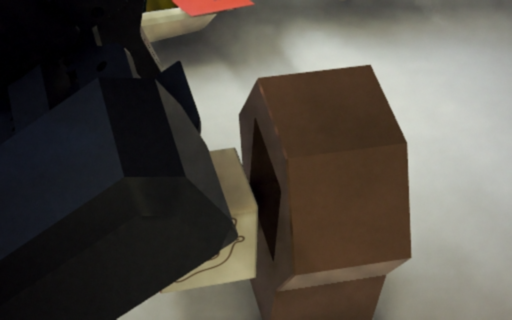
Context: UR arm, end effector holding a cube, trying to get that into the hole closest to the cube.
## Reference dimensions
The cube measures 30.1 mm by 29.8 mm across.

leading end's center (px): (245, 212)
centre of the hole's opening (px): (264, 189)
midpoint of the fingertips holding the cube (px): (207, 202)
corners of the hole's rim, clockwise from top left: (254, 115), (281, 190), (273, 263), (248, 189)
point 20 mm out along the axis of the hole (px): (200, 198)
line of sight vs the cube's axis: 79 deg
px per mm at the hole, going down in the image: 3.3

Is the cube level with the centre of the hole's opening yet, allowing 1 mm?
no
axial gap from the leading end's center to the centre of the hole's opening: 6 mm
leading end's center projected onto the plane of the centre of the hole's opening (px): (263, 209)

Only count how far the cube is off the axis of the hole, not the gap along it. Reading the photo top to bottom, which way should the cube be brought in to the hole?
Toward the top

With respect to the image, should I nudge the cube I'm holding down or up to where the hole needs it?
up

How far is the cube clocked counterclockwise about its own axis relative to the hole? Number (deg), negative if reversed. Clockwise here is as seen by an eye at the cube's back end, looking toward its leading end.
6

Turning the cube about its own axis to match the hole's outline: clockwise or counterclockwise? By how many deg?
clockwise, 6 deg

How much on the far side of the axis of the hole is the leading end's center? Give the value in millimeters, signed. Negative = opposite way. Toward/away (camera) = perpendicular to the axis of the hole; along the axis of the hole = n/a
6

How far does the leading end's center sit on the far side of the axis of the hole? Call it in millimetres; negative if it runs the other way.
6

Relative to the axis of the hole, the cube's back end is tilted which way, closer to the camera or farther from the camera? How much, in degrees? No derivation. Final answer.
0 deg
